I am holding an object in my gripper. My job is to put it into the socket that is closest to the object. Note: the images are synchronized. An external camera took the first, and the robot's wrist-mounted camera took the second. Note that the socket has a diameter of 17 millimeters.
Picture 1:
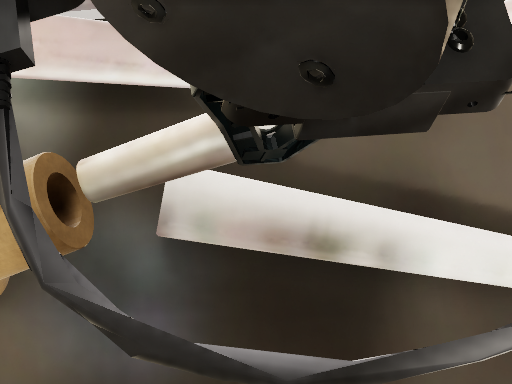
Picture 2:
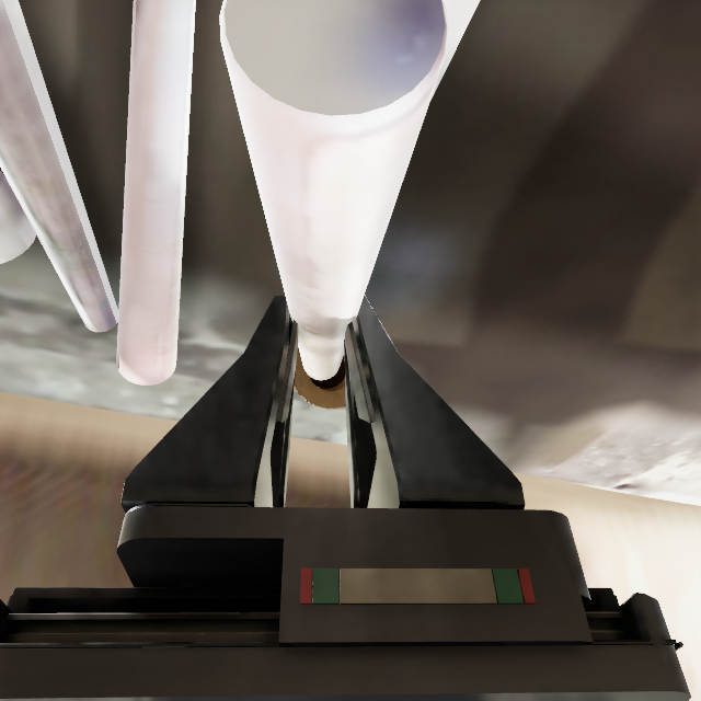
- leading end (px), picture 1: x=85, y=182
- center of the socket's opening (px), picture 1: x=64, y=199
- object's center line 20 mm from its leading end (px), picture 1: x=148, y=161
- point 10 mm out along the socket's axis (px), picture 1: x=92, y=188
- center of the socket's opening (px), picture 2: x=330, y=367
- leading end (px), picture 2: x=321, y=362
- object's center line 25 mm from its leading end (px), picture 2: x=322, y=345
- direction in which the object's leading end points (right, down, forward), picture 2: [-0.05, 0.23, 0.97]
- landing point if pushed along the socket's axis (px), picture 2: x=320, y=362
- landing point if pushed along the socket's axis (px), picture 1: x=66, y=189
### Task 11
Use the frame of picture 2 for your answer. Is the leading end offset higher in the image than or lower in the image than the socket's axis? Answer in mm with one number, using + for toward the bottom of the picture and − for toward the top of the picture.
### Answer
-1.9
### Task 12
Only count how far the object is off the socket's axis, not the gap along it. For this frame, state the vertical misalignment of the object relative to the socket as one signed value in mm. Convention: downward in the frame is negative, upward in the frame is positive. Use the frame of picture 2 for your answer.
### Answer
+1.9 mm
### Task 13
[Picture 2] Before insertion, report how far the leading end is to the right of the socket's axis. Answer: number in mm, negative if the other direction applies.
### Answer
-3.8
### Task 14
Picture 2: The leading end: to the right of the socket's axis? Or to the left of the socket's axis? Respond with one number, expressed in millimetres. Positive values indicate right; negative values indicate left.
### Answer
-3.8
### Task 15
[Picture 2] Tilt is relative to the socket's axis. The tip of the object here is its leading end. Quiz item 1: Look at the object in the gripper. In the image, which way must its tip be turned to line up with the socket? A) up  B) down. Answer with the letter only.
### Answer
A
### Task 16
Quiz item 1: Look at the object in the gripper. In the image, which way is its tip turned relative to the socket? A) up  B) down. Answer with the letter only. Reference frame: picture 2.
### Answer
B
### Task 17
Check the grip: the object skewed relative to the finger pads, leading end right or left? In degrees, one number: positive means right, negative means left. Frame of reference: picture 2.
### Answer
1
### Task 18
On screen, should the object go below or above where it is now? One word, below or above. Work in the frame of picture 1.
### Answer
below
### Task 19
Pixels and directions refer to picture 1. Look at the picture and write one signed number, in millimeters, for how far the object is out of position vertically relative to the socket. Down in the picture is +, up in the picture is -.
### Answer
-2.4 mm
